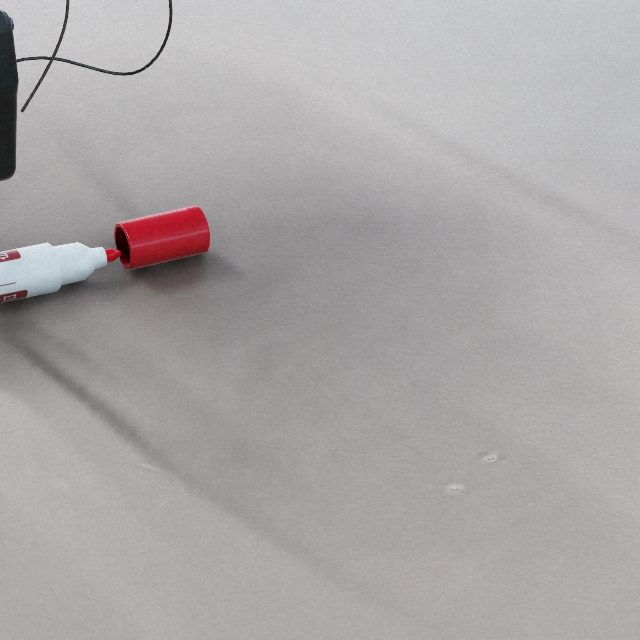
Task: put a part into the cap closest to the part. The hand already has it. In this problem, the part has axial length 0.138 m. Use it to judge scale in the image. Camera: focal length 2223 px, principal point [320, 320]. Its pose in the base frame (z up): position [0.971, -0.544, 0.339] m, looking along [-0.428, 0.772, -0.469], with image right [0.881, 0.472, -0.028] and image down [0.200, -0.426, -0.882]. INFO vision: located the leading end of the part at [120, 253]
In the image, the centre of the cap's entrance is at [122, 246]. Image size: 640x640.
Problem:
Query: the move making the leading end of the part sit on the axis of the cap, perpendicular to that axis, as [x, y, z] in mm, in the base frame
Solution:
[-0.8, 0.6, 1.7]
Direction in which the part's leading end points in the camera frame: [0.90, -0.20, 0.38]
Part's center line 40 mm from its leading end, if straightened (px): [7, 278]
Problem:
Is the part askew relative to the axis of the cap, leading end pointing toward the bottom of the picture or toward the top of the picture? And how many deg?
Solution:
Down, 1°
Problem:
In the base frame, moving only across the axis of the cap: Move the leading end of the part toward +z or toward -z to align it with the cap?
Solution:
+z
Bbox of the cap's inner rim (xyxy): [115, 226, 130, 266]
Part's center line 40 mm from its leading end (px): [7, 276]
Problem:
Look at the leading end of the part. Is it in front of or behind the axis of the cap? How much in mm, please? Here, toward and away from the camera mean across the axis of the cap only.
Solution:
In front, 0.1 mm
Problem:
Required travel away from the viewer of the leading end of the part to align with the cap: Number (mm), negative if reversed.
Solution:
0.1
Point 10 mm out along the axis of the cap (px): [94, 252]
